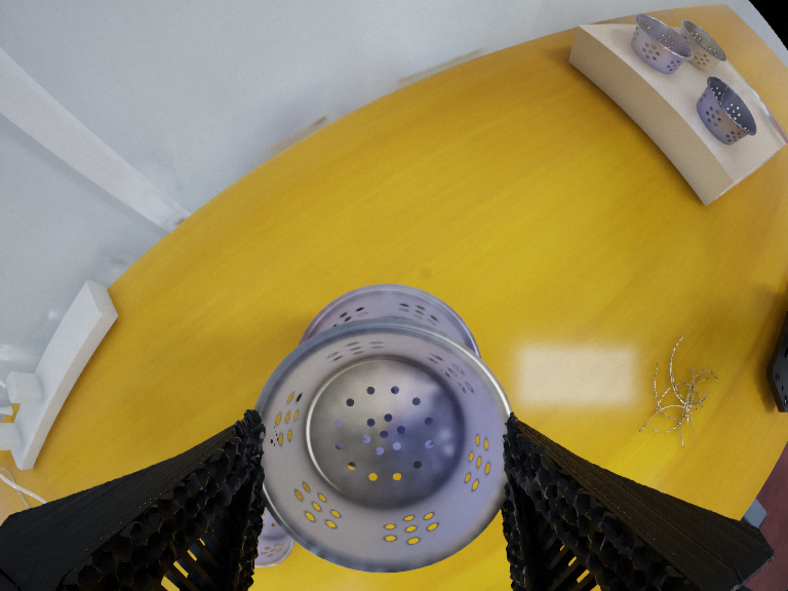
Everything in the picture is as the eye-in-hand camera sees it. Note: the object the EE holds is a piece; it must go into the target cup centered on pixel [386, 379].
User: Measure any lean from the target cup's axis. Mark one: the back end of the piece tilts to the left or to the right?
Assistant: right

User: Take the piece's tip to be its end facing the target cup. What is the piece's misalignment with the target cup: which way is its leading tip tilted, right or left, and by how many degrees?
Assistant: Left, 4 degrees

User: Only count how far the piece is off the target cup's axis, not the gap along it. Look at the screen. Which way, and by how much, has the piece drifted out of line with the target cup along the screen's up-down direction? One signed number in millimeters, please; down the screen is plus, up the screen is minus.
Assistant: +20 mm

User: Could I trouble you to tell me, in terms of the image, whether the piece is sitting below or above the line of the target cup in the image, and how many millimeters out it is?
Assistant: Below, 20 mm

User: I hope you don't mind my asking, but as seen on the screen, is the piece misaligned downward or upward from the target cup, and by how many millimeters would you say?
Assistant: Downward, 20 mm

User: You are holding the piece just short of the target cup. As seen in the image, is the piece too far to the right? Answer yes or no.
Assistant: No

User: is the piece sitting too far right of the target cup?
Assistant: no
